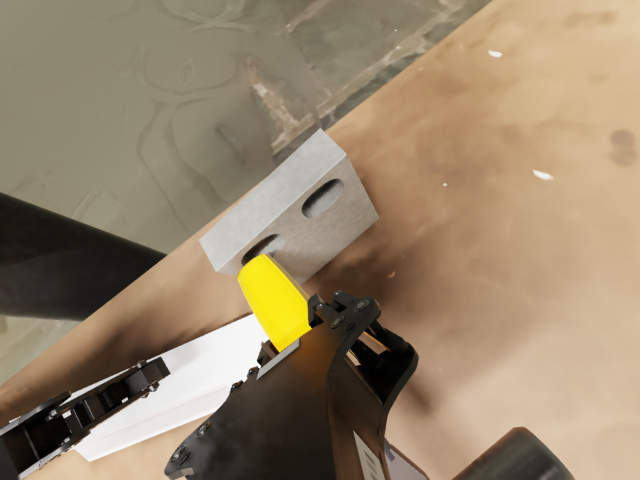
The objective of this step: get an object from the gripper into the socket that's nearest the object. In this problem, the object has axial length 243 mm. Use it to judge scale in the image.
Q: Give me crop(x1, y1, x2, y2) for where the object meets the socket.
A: crop(180, 170, 350, 340)
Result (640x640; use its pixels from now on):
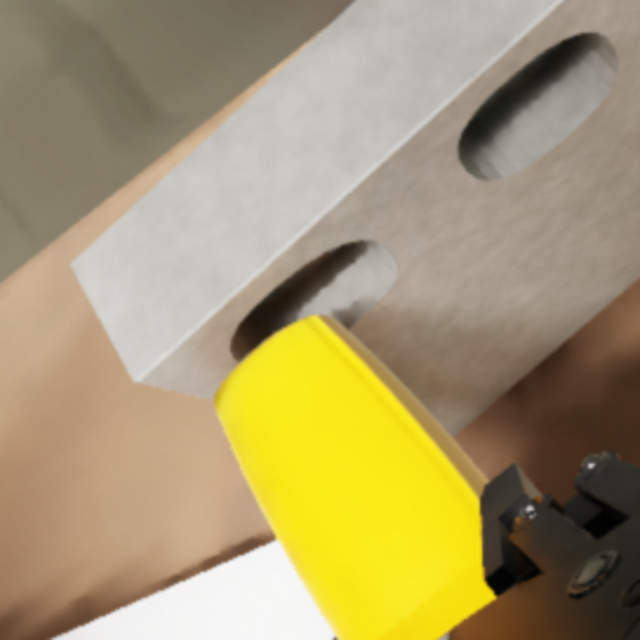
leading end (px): (269, 352)
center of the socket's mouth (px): (317, 307)
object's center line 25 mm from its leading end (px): (349, 466)
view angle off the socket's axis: 61°
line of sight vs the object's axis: 65°
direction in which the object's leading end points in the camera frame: [-0.61, -0.71, 0.35]
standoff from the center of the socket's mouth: 3 mm
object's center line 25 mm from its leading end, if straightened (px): (340, 468)
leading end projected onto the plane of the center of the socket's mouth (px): (262, 341)

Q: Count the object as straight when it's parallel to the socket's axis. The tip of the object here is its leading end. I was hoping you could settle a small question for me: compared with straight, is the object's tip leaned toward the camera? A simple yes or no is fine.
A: Yes

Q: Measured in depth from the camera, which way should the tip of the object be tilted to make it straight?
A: Away from the camera

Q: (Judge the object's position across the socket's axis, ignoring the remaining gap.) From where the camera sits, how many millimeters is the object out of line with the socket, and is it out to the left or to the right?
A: 11 mm, to the left

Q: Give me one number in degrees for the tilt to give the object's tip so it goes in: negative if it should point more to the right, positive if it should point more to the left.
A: -3°

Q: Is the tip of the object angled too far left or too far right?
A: Too far left
